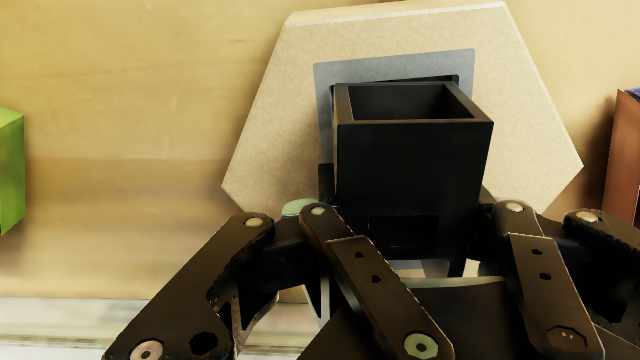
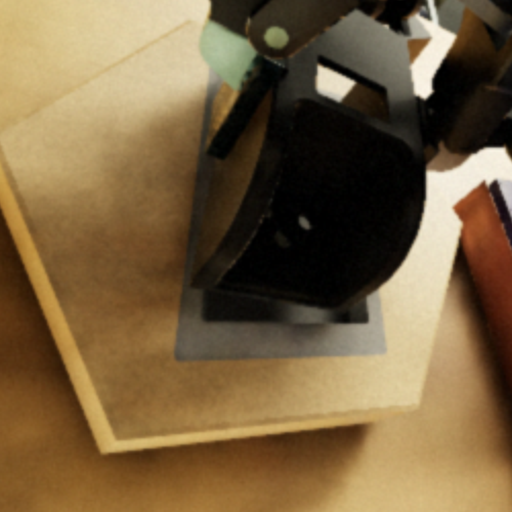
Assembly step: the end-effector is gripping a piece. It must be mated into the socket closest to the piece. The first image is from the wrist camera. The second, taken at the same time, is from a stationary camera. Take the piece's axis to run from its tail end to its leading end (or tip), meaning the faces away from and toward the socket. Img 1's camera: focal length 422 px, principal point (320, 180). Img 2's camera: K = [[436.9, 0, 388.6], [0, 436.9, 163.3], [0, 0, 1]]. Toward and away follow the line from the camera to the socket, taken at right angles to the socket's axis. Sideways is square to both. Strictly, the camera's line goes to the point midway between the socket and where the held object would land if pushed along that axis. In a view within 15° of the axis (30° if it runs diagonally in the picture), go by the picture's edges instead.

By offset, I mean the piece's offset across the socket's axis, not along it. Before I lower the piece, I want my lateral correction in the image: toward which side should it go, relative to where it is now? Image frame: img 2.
The right.
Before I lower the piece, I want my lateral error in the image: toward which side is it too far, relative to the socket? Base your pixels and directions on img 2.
The left.
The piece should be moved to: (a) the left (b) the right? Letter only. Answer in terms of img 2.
b
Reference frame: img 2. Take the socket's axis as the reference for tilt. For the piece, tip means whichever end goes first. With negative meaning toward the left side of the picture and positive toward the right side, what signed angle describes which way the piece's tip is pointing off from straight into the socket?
-3°
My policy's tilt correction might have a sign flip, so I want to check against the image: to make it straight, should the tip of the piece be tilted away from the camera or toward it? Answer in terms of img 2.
The tip should be tilted away from the camera.
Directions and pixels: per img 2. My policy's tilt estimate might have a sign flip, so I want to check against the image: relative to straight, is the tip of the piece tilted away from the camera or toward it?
The tip is tilted toward the camera.
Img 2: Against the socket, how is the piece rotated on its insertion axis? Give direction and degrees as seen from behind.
Clockwise 5°
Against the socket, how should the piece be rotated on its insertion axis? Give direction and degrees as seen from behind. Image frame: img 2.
Anticlockwise 5°
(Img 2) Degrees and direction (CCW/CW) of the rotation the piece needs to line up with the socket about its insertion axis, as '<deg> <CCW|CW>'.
5 CCW
